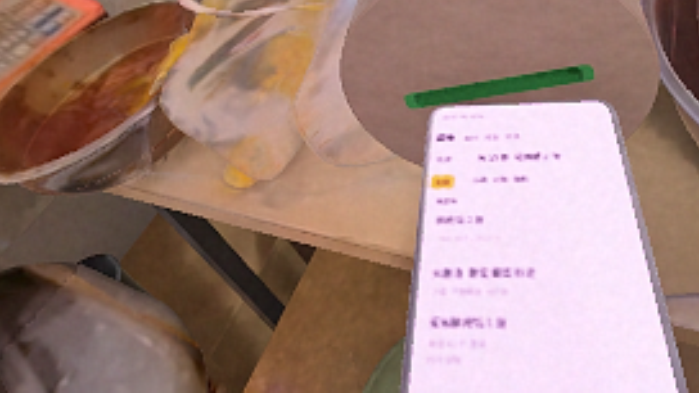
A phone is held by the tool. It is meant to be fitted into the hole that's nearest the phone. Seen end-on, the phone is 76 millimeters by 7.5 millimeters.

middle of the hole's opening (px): (496, 87)
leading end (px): (519, 105)
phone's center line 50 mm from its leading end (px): (527, 219)
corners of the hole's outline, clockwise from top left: (412, 94), (580, 66), (584, 80), (418, 107)
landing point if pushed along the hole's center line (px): (517, 73)
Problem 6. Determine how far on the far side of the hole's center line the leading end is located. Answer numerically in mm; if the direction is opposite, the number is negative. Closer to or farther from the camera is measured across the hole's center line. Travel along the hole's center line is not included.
-8.7
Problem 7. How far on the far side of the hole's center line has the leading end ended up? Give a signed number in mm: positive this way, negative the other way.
-8.7
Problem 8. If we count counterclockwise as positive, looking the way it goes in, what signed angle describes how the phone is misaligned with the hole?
-10°
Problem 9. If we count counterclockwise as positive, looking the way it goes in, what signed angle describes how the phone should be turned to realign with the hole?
10°
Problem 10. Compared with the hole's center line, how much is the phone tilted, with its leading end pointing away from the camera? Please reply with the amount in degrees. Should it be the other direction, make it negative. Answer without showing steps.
1
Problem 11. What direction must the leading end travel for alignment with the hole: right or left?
left
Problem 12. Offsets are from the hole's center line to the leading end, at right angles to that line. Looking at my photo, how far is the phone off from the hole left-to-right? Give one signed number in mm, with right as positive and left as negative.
+9.9 mm
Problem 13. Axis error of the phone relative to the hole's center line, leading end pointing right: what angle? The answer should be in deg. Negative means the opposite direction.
0
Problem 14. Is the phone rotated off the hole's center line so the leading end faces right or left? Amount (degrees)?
0°
